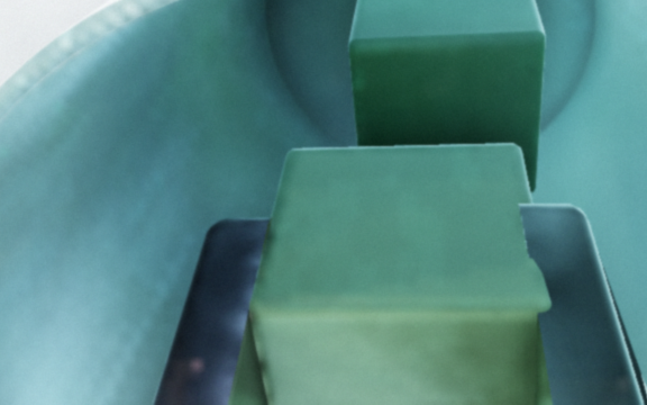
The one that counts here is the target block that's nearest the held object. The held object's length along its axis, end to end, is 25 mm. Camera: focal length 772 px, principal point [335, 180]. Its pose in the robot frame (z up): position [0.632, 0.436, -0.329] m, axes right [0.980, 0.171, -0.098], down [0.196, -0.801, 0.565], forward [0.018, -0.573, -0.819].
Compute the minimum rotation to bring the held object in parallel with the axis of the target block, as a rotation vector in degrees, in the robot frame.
[0, -1, 0]

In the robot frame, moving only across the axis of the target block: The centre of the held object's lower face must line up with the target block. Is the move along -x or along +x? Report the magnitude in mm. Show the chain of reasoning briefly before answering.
Move right ≈ 5.1 mm, along [0.97, 0.24, 0.00]
Move to the far side ≈ -2.5 mm, along [0.24, -0.97, 0.00]
x: 5.1 × 0.97 + -2.5 × 0.24 = 4.3 mm
So: +x, 4.3 mm

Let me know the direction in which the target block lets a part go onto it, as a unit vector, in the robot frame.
[0.00, 0.00, -1.00]

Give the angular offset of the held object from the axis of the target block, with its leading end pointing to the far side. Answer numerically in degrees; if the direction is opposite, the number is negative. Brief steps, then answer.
Leading end at [405, 233]
20 mm back along its center line: [402, 365]
If it were straight, that would be at [400, 363]
The difference has a component of 1.3 px to the far side
At about 7.22 px/mm, that's 1.3 / 7.22 = 0.2 mm
Its tail end leans asin(0.2 / 20) = 1° that way, so its leading end points to the near side
So: -1

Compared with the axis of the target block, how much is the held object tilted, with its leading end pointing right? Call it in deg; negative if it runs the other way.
-1

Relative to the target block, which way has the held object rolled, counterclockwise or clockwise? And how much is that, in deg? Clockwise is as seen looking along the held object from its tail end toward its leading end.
0°

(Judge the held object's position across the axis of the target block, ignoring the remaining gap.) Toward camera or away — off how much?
2.5 mm away from the camera.

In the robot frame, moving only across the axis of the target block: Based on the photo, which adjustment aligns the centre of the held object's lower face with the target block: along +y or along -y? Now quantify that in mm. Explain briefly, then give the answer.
Move right ≈ 5.1 mm, along [0.97, 0.24, 0.00]
Move to the far side ≈ -2.5 mm, along [0.24, -0.97, 0.00]
y: 5.1 × 0.24 + -2.5 × -0.97 = 3.6 mm
So: +y, 3.6 mm

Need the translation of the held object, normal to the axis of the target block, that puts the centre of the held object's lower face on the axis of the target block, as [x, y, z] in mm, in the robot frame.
[4.4, 3.6, 0.0]

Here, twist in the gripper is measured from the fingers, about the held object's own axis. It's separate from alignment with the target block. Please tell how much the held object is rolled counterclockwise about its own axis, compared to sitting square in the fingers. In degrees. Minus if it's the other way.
0

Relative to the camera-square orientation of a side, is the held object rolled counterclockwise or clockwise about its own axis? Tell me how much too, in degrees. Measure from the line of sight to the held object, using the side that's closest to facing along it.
Counterclockwise, 3°

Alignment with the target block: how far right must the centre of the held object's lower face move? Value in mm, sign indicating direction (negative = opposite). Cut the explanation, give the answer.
5.1
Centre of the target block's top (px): [446, 124]
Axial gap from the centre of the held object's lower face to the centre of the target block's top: 21.0 mm
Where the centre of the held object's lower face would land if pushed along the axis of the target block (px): [409, 139]
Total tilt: 1°
